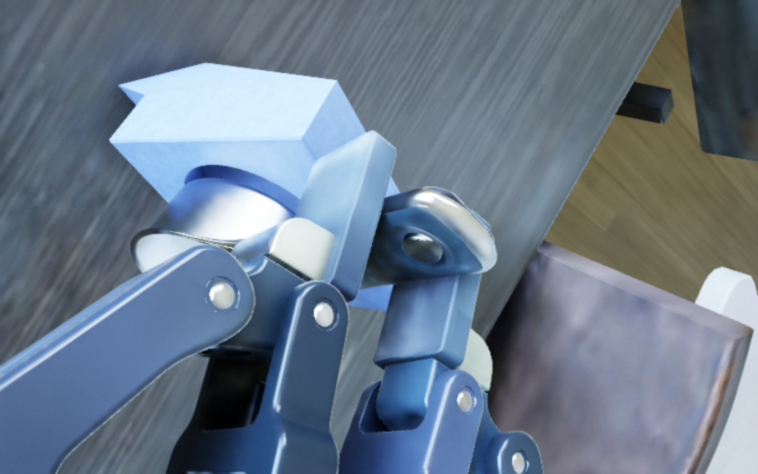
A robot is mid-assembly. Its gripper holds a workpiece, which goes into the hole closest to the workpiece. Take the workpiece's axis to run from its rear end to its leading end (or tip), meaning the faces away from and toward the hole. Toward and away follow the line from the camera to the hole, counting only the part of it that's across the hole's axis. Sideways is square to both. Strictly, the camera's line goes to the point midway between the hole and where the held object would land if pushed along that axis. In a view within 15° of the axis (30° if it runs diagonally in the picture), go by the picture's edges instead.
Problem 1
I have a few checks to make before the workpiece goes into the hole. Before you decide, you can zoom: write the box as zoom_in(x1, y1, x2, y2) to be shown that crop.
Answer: zoom_in(120, 80, 390, 350)
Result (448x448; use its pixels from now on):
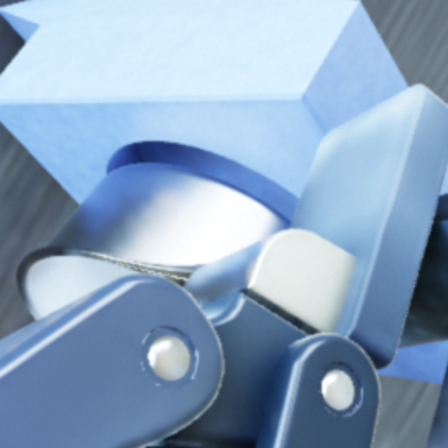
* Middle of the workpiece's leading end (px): (223, 251)
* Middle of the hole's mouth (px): (235, 239)
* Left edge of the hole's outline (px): (107, 164)
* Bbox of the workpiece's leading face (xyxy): [101, 158, 346, 330]
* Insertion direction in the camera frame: [0.38, -0.79, 0.49]
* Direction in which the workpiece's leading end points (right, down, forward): [0.36, -0.77, 0.52]
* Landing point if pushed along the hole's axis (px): (229, 242)
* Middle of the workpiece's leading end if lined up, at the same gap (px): (230, 247)

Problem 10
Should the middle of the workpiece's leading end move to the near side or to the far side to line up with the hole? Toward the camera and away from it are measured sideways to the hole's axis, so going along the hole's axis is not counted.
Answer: Near side

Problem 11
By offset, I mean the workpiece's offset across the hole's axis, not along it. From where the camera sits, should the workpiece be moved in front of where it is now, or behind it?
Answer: in front

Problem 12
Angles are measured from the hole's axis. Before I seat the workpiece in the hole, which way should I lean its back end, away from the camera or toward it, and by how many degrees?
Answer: Away from the camera, by 2.5 degrees.
